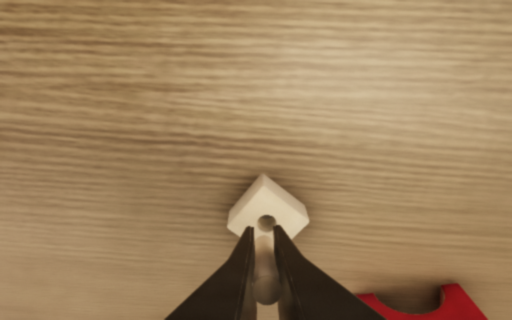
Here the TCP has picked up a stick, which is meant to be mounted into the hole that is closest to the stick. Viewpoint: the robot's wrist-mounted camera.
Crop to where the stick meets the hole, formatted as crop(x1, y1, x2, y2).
crop(190, 180, 330, 320)
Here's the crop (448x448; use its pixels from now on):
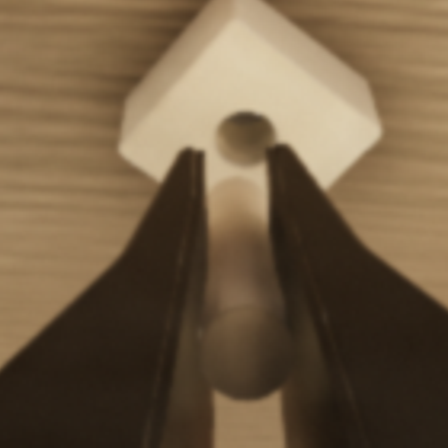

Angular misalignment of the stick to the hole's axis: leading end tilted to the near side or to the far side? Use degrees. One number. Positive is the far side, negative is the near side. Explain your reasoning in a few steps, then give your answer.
If it were straight, the stick would be seen about 34° from end-on
It's seen about 15° from end-on
Its rear end leans 34 - 15 = 19° to the near side, so its leading end points to the far side
=> 19
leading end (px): [236, 208]
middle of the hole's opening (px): [245, 141]
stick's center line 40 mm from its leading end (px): [244, 318]
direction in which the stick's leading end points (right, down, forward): [0.01, -0.02, 1.00]

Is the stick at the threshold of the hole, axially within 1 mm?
no
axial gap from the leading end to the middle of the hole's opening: 17.2 mm
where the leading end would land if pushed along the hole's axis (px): [233, 143]
